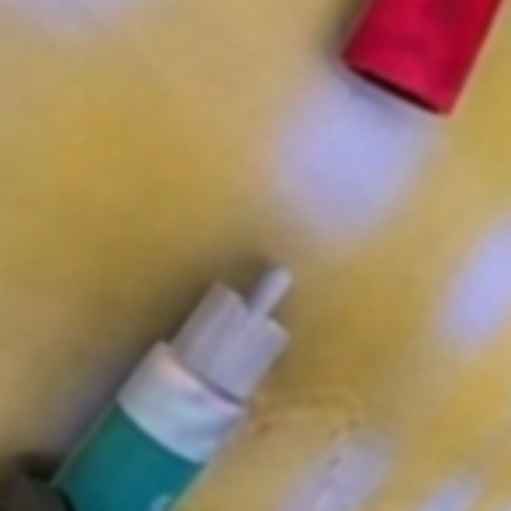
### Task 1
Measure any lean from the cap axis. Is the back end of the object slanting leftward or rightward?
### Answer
It slants leftward.
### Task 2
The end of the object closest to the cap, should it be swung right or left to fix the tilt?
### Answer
It should be swung left.
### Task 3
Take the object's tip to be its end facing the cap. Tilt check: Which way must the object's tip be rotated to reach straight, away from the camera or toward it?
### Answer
The tip must be rotated 13° toward the camera.
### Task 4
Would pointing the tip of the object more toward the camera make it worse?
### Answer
No
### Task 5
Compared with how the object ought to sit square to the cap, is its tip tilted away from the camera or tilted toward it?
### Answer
Away from the camera
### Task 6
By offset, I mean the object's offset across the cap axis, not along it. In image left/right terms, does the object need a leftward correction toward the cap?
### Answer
No
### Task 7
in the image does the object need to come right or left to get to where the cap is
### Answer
right
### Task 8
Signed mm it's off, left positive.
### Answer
1.8 mm
